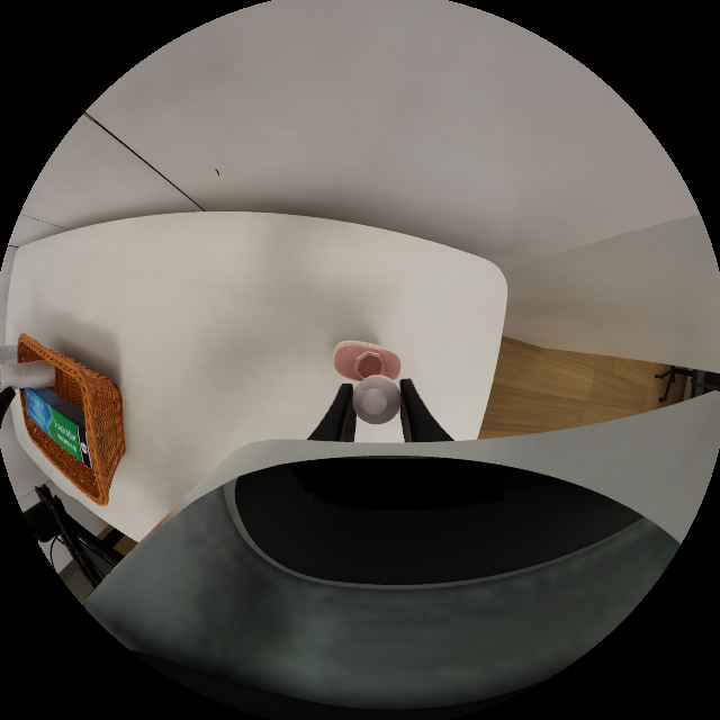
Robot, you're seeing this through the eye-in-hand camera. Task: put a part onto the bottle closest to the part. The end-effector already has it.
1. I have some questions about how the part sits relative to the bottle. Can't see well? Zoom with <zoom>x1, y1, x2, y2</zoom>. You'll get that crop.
<zoom>320, 330, 440, 450</zoom>
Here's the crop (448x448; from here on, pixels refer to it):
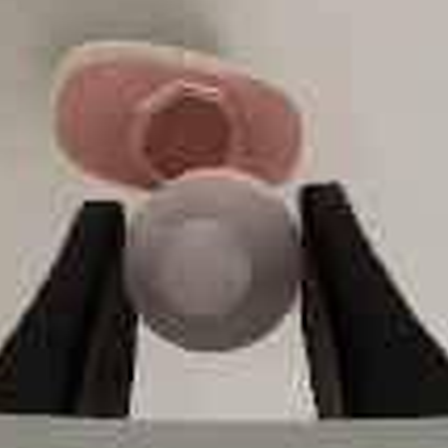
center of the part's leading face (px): [216, 249]
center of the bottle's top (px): [194, 146]
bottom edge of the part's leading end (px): [215, 329]
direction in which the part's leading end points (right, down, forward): [0.12, -0.03, 0.99]
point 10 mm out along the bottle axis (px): [201, 155]

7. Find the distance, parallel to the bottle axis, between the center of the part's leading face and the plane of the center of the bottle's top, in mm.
Unclear when looking along the axis: about 4 to 21 mm. A side view would settle it.
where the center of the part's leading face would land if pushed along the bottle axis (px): [207, 232]

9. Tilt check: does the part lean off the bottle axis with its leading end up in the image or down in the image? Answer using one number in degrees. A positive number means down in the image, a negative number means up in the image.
4

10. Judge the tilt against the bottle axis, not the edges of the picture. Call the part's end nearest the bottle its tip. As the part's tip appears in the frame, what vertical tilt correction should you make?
Tip tilted up

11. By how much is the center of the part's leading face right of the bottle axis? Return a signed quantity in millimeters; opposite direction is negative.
2.3

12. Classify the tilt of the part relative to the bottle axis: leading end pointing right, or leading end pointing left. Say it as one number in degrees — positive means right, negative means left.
10

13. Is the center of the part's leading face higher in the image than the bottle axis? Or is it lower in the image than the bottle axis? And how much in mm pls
14.3 mm lower

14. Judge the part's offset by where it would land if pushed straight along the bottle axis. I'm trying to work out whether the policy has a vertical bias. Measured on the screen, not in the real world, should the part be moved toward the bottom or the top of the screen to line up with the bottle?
Top
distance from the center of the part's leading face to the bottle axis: 14.5 mm
